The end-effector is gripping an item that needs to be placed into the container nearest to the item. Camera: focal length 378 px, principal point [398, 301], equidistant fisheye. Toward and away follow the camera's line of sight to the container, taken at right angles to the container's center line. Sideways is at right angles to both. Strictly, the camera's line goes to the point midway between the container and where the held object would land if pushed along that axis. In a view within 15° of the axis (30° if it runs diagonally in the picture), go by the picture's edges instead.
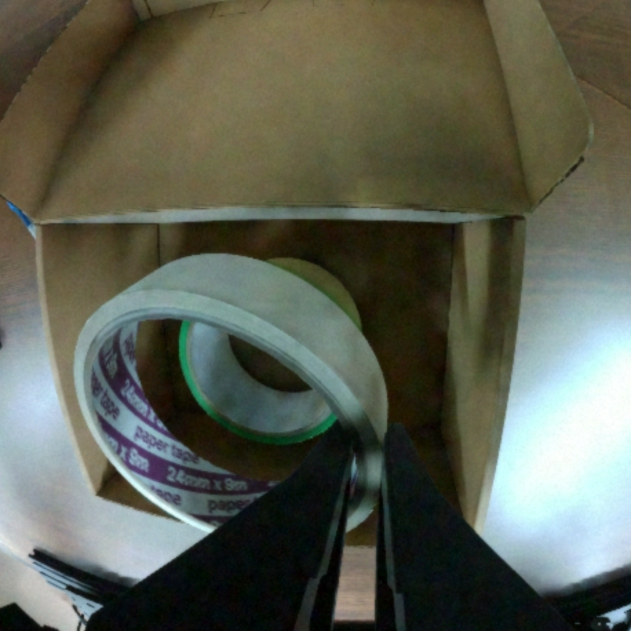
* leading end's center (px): [239, 398]
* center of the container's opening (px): [231, 403]
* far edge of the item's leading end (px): [188, 460]
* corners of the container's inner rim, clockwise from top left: [39, 222], [515, 216], [470, 543], [95, 495]
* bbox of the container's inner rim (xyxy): [39, 216, 515, 543]
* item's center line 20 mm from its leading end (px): [215, 442]
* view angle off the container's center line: 35 degrees
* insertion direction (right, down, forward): [-0.04, -0.20, 0.98]
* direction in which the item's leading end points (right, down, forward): [0.00, -0.39, 0.92]
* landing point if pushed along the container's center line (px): [253, 381]
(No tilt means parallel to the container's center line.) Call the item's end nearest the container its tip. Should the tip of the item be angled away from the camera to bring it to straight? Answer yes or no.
yes
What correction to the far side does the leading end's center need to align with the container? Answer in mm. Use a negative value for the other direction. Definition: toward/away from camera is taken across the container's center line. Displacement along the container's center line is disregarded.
13
